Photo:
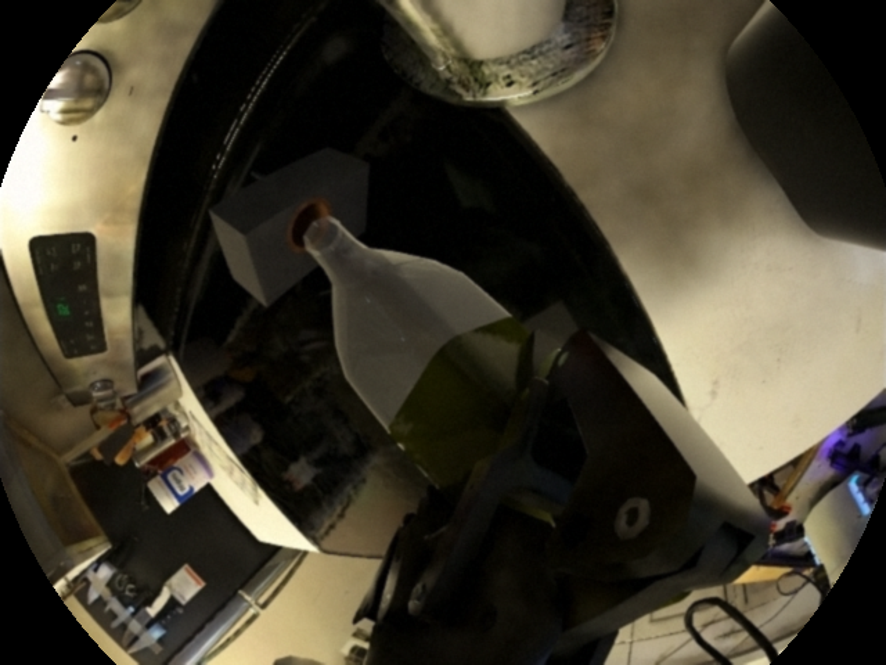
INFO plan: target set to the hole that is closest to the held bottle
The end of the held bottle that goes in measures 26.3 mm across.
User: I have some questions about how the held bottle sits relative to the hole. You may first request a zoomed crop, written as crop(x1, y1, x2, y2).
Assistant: crop(210, 180, 420, 390)
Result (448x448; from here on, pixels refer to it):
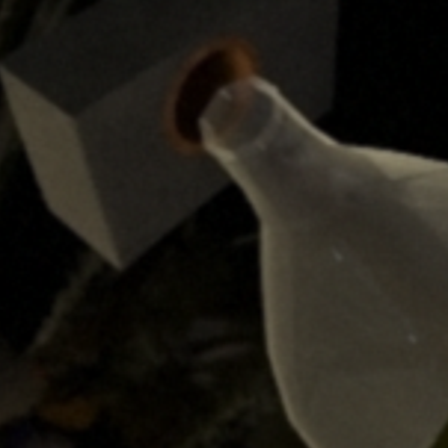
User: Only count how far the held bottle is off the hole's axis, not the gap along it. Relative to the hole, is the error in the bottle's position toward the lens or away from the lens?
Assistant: Toward the lens
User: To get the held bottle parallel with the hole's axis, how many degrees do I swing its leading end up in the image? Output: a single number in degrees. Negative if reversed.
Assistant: -10.8
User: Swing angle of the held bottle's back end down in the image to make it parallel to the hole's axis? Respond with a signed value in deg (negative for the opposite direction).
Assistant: -10.8
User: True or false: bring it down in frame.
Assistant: False
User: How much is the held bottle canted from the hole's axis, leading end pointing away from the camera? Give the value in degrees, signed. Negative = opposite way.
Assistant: 12.2
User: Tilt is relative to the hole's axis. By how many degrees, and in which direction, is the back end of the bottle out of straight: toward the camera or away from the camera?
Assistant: 12.2°, toward the camera
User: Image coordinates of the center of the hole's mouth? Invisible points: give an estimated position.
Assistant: (214, 96)
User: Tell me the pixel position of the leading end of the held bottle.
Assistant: (239, 116)
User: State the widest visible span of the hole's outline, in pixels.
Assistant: 104
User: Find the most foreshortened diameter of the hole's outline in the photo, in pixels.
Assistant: 64
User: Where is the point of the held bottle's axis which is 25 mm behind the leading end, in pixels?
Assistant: (283, 163)
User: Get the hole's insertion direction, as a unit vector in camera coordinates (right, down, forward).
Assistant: [-0.83, -0.53, 0.16]
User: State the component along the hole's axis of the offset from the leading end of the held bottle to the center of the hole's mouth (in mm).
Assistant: 14.7
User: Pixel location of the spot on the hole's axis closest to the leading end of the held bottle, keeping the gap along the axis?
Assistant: (248, 116)
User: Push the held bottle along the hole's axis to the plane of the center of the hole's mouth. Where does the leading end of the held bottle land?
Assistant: (205, 96)
